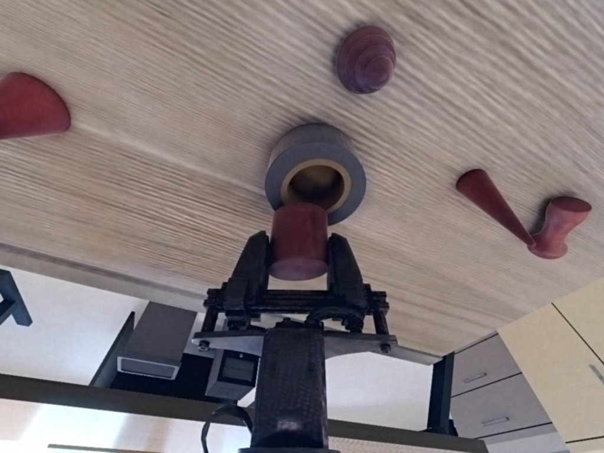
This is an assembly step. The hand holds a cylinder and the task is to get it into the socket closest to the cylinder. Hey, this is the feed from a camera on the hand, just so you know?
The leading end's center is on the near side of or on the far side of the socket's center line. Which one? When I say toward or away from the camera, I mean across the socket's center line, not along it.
Far side
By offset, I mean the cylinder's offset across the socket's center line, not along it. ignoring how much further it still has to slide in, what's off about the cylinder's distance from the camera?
it's too far
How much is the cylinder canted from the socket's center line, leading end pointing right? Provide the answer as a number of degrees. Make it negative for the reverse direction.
0.9
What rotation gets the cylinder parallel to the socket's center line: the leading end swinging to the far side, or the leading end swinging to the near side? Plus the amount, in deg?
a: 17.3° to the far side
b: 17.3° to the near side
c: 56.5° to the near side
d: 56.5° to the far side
a
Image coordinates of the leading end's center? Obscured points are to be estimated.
(299, 218)
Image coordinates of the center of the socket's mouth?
(315, 190)
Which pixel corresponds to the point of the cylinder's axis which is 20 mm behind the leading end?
(298, 242)
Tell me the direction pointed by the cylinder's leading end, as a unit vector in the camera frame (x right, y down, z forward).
[0.02, -0.85, 0.53]
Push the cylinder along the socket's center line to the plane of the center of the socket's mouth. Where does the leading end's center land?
(299, 211)
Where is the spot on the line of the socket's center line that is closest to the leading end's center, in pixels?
(315, 197)
